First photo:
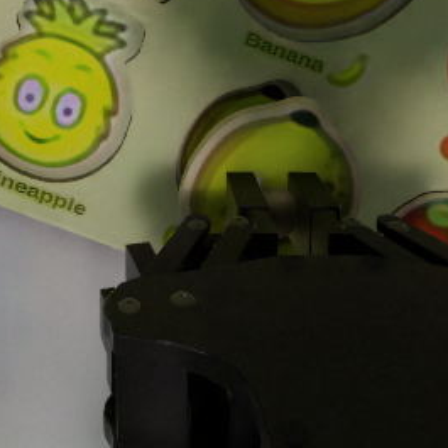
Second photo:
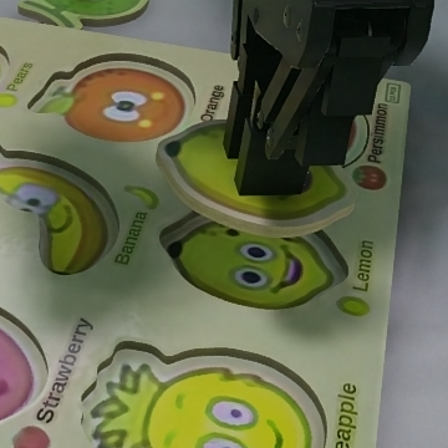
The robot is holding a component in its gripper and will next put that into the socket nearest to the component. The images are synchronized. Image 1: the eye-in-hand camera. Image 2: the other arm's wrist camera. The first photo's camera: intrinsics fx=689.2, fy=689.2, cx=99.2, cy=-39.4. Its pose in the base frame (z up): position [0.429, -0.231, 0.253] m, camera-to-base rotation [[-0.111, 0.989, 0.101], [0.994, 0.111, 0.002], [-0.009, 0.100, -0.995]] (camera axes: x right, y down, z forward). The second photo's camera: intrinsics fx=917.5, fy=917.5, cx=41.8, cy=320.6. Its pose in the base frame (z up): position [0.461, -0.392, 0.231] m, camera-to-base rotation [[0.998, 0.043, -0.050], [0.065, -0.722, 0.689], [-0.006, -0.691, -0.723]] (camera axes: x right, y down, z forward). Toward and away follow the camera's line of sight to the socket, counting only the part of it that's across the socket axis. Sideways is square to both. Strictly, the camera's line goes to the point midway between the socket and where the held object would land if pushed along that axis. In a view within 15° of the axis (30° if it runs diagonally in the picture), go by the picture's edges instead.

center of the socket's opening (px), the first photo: (255, 166)
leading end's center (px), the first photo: (268, 191)
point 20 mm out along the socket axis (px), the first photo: (269, 193)
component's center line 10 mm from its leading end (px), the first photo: (276, 210)
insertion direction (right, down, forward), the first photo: [0.01, -0.10, 0.99]
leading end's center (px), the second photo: (253, 179)
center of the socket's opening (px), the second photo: (253, 251)
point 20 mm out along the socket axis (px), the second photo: (263, 201)
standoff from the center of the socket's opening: 31 mm
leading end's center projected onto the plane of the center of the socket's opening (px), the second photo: (238, 258)
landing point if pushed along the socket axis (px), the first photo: (245, 150)
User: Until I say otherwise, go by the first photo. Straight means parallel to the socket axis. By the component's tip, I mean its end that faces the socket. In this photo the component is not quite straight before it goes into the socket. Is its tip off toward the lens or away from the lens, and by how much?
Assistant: Toward the lens, 3.9°
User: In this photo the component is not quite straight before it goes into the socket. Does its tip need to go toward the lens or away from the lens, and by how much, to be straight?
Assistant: Away from the lens, 3.9°
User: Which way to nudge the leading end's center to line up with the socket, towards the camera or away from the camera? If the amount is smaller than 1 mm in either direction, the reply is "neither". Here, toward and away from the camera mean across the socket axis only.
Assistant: away
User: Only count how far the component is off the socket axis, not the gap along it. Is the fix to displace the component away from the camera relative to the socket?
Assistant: Yes
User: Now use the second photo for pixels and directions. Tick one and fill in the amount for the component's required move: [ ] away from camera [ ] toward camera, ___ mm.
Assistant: Away from camera, 5 mm
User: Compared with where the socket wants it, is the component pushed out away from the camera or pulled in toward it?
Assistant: Pulled in
